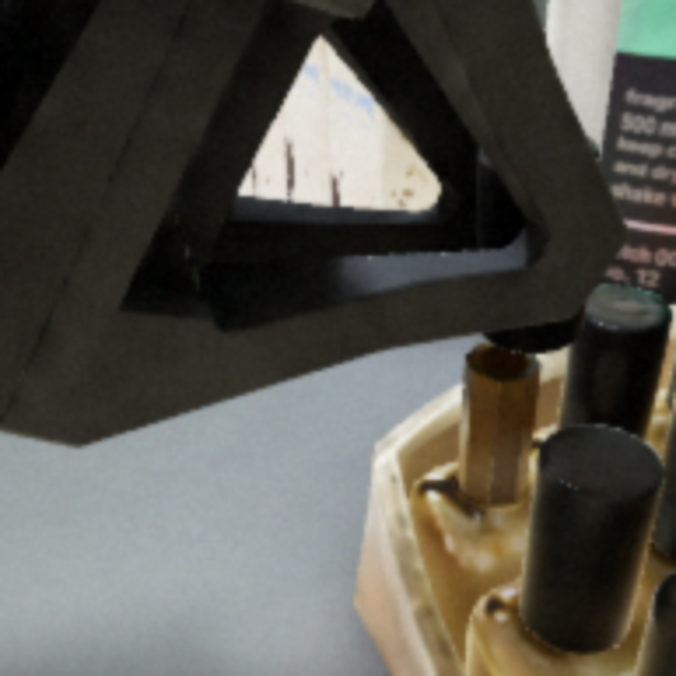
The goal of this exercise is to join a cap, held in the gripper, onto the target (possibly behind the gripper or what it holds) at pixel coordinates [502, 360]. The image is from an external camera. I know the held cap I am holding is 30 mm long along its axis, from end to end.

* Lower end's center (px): (530, 327)
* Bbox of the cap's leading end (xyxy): [477, 299, 584, 357]
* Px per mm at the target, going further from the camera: 3.4
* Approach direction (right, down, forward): [0.06, 0.84, 0.53]
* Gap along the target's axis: 0.0066 m
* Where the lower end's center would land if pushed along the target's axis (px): (526, 363)

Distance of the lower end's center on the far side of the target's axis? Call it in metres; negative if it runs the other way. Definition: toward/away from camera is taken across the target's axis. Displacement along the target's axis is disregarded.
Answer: -0.0002

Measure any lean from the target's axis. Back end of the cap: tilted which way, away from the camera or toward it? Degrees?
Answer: Toward the camera, 4°

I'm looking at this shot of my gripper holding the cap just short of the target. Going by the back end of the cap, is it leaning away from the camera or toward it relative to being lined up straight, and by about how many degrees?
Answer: Toward the camera, 4°
